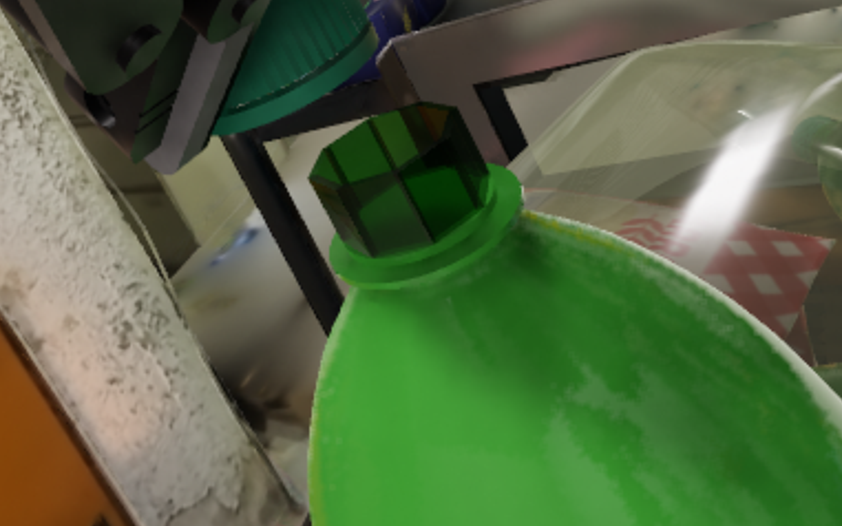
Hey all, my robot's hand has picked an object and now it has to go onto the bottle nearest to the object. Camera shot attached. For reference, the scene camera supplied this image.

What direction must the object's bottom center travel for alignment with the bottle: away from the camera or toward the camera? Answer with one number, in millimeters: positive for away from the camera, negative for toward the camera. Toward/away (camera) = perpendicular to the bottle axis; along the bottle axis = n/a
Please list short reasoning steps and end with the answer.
Bottom at (284, 80), bottle at (381, 142)
Gap along the axis ≈ 17.3 mm
Pushed straight on, it lands at (333, 173)
Its miss has a component of 6.7 px toward the camera
Scale that way ≈ 2.39 px/mm
Offset = 6.7 / 2.39 = 2.8 mm
Answer: 2.8
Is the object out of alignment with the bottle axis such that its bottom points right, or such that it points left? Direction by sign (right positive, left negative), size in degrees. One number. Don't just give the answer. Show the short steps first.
Bottom at (284, 80)
10 mm back along its center line: (254, 24)
If it were straight, that would be at (254, 24)
The difference has a component of 0.7 px right
At about 6.58 px/mm, that's 0.7 / 6.58 = 0.1 mm
Its upper end leans asin(0.1 / 10) = 1° that way, so its bottom points left
Answer: -1
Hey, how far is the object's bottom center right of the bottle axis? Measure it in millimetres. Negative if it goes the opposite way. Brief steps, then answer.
Bottom at (284, 80), bottle at (381, 142)
Gap along the axis ≈ 17.3 mm
Pushed straight on, it lands at (333, 173)
Its miss has a component of 56.0 px left
Scale that way ≈ 6.32 px/mm
Offset = 56.0 / 6.32 = 8.9 mm
Answer: -8.9
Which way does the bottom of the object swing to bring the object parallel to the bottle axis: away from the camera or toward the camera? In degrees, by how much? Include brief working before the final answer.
If it were straight, the object would be seen about 75° from end-on
It's seen about 73° from end-on
Its upper end leans 75 - 73 = 2° toward the camera, so its bottom points away from the camera
Answer: 2° toward
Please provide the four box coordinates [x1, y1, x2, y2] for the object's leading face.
[194, 29, 379, 136]
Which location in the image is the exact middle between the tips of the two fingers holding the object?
(225, 43)
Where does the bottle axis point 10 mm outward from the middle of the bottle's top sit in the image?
(353, 90)
